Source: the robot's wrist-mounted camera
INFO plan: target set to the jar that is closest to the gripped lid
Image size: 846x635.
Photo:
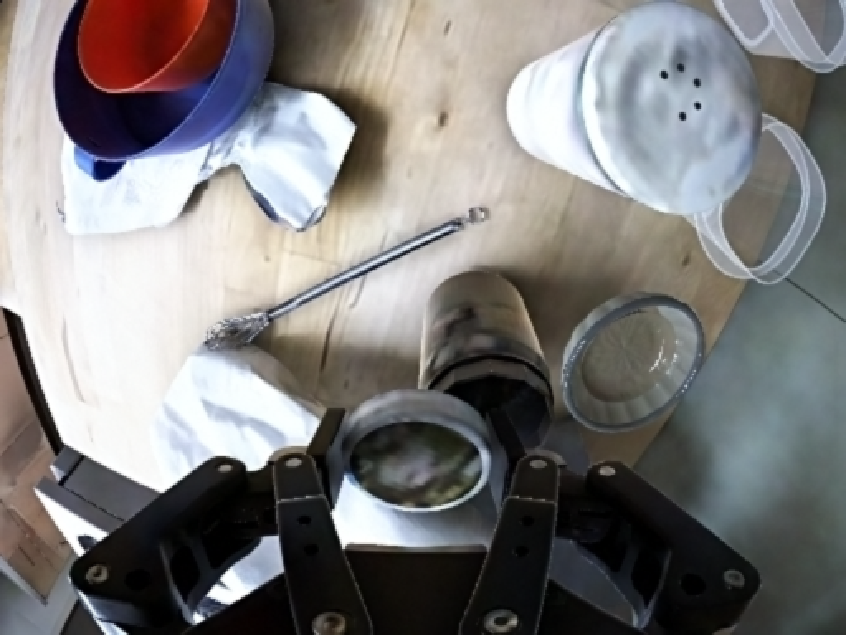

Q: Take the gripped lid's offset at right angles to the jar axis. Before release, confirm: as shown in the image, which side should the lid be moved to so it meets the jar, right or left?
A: Right

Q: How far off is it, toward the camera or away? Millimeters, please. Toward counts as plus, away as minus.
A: -5.3 mm
